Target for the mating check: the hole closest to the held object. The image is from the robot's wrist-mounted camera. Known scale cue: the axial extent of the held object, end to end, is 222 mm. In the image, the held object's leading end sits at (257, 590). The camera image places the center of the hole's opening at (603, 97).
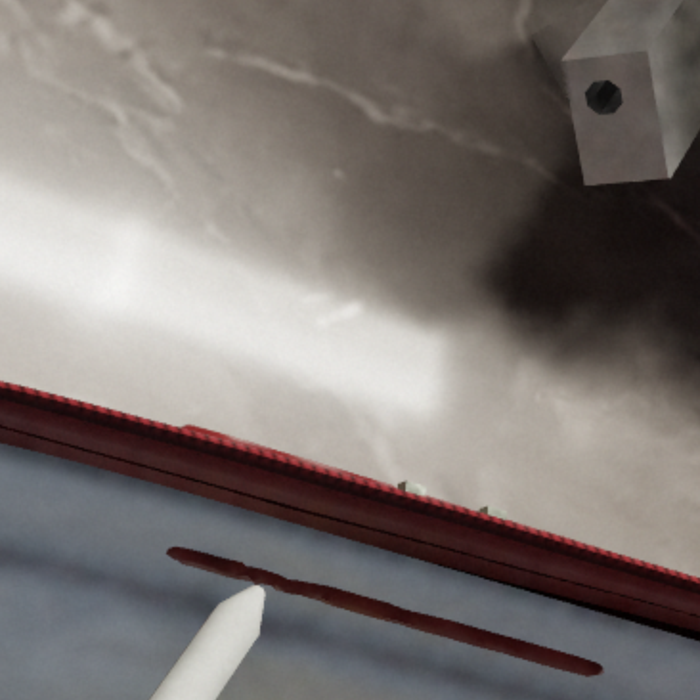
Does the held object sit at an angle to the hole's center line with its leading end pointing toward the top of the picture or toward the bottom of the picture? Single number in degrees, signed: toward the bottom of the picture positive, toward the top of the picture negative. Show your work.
Leading end at (257, 590)
10 mm back along its center line: (227, 633)
If it were straight, that would be at (226, 635)
The difference has a component of 1.8 px toward the top of the picture
At about 6.58 px/mm, that's 1.8 / 6.58 = 0.3 mm
Its rear end leans asin(0.3 / 10) = 2° that way, so its leading end points toward the bottom of the picture
Answer: 2
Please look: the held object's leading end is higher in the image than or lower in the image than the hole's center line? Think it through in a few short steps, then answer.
Leading end at (257, 590), hole at (603, 97)
Gap along the axis ≈ 183.5 mm
Pushed straight in, it lands at (624, 72)
Its miss has a component of 28.4 px toward the top of the picture
Scale that way ≈ 4.96 px/mm
Offset = 28.4 / 4.96 = 5.7 mm
Answer: Higher
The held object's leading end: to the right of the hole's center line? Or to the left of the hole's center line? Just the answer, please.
Right
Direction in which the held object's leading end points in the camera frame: [0.47, -0.45, 0.76]
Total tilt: 2 degrees
